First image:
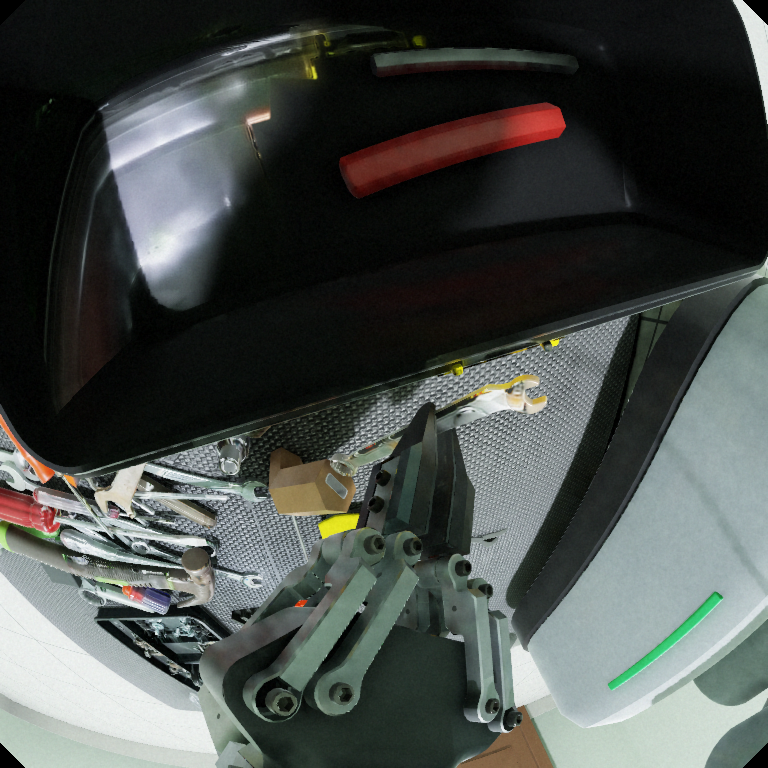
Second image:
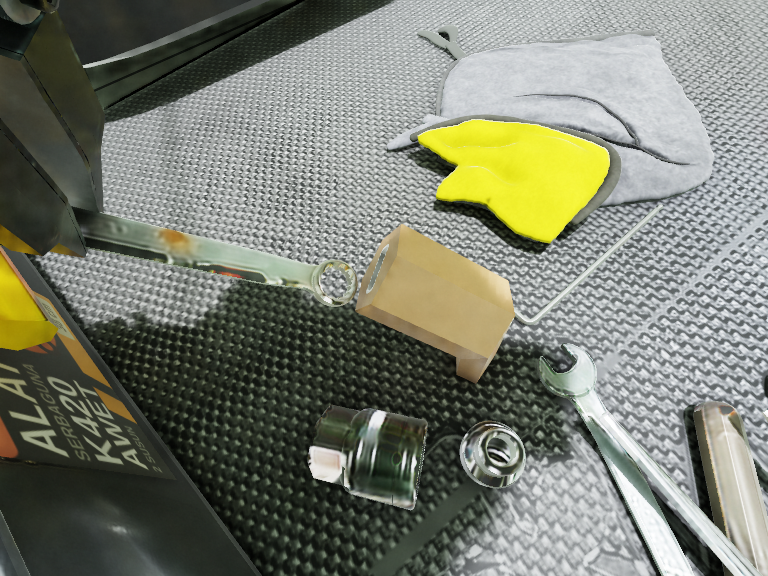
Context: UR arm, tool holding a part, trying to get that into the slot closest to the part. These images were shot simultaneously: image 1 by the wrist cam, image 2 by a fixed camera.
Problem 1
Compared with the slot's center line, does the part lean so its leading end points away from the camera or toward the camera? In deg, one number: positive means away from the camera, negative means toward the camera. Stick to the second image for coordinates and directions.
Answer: 10
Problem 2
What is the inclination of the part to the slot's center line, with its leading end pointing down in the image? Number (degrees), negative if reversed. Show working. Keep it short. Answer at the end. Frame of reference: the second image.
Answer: Leading end at [355, 288]
50 mm back along its center line: [198, 249]
If it were straight, that would be at [212, 221]
The difference has a component of 28.6 px down in the image
At about 3.33 px/mm, that's 28.6 / 3.33 = 8.6 mm
Its rear end leans asin(8.6 / 50) = 10° that way, so its leading end points up in the image
Answer: -10
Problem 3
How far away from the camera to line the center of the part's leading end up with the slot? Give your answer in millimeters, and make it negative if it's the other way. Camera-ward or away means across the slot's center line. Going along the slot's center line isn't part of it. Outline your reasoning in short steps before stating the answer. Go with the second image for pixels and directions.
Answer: The second image: leading end at [355, 288], slot at [377, 268]
The first image: leading end at [336, 467], slot at [336, 486]
Let g be the gap along the axis, d the offset away from the second image's camera, and s the offset downward in the second image
s ≈ 9.3 mm
In the second image it looks 3.7 mm out along the axis: 0.97 g + 0.22 d - 0.01 s = 3.7
In the first image it looks -10.3 mm across the axis (down is positive): -0.46 d - 0.89 s = -10.3
Solving: g = 2.9 mm, d = 4.4 mm
Answer: -4.4
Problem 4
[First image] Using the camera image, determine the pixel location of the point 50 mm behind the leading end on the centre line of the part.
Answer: [391, 446]
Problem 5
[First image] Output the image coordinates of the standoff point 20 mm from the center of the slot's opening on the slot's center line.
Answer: [362, 481]
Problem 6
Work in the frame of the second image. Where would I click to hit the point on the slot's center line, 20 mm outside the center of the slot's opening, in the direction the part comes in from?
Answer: [323, 242]
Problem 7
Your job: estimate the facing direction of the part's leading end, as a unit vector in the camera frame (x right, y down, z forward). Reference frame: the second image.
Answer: [0.88, 0.23, 0.42]
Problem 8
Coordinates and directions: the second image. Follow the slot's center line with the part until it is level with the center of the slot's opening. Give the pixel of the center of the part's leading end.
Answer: [363, 291]
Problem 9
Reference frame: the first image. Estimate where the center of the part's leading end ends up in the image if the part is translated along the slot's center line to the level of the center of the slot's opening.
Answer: [333, 468]
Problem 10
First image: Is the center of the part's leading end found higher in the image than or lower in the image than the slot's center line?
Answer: Higher
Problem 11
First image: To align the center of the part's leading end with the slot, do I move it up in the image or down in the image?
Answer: Down
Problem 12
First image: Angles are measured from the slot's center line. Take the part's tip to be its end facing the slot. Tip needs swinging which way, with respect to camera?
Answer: Toward the camera.
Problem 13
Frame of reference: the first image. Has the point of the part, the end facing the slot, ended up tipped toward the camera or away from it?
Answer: Away from it
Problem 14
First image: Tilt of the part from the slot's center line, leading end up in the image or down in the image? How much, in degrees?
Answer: Down, 5°
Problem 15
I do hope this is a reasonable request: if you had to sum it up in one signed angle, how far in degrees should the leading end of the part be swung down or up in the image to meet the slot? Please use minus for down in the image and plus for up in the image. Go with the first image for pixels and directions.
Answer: +5°
